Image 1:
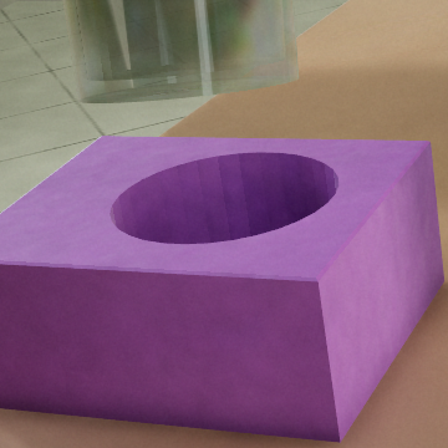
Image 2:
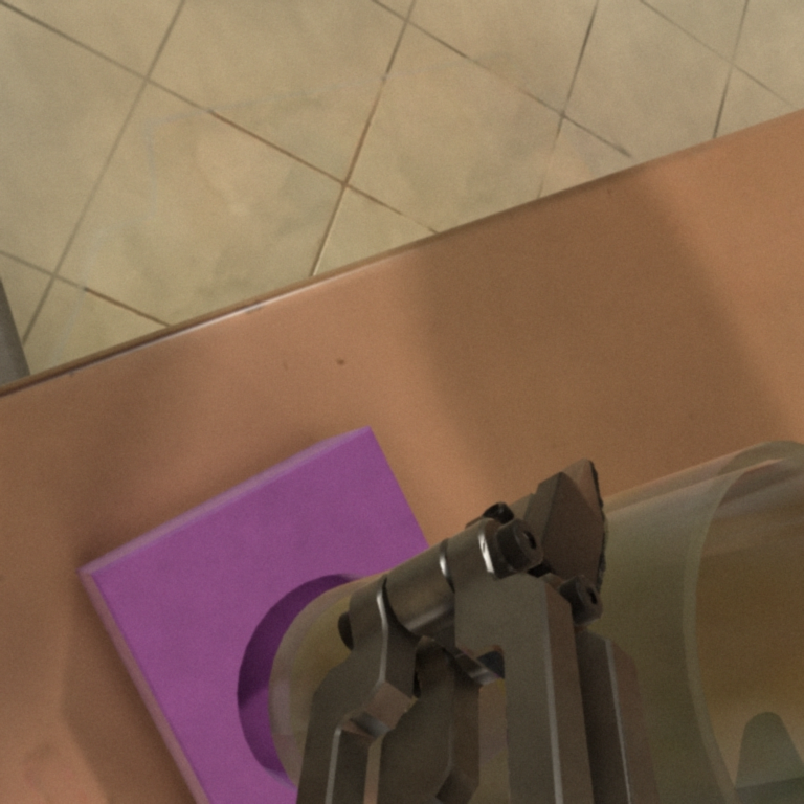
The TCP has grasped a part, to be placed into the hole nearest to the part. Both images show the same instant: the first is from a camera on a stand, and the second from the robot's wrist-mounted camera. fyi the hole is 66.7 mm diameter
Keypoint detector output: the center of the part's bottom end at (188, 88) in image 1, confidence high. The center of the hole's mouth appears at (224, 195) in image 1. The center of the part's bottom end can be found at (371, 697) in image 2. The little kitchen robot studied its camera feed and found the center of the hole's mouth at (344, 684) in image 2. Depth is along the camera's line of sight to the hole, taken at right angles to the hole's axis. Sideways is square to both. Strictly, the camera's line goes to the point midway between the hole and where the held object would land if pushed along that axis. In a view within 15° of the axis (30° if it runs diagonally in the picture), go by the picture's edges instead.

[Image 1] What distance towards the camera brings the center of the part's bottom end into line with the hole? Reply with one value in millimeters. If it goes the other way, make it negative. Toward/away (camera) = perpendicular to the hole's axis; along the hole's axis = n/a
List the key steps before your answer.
Image 1: leading end at (188, 88), hole at (224, 195)
Image 2: leading end at (371, 697), hole at (344, 684)
Let g be the gap along the axis, d the offset away from image 1's camera, and s the offset to the right in image 1
s ≈ -5.1 mm
In image 1 it looks 30.9 mm out along the axis: 0.93 g + 0.37 d = 30.9
In image 2 it looks 0.7 mm across the axis (down is positive): -0.98 d + 0.19 s = 0.7
Solving: g = 33.9 mm, d = -1.7 mm
Answer: -1.7
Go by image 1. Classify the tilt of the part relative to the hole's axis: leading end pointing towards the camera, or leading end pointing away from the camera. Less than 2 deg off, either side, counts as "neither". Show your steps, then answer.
If it were straight, the part would be seen about 73° from end-on
It's seen about 86° from end-on
Its back end leans 86 - 73 = 13° away from the camera, so its leading end points towards the camera
Answer: Towards
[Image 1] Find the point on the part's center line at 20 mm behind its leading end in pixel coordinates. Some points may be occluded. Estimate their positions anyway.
(180, 16)
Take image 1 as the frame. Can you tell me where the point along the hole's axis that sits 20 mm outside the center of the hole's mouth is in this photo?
(213, 130)
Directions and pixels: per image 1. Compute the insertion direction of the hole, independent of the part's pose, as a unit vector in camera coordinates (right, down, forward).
[0.13, 0.90, 0.41]
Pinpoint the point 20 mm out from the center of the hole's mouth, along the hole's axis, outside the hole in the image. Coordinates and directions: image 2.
(369, 693)
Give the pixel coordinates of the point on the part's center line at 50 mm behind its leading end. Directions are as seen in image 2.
(489, 689)
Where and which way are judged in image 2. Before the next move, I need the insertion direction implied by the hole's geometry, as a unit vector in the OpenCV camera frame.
[-0.42, 0.15, 0.90]
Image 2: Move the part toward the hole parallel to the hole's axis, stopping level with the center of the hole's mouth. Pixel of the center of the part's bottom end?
(328, 681)
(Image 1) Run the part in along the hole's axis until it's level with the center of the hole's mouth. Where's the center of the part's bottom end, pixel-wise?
(207, 200)
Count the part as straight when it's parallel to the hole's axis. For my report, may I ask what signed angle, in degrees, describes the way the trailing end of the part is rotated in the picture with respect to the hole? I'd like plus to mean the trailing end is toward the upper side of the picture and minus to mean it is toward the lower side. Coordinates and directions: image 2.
+12°
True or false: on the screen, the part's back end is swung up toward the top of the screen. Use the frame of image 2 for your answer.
True
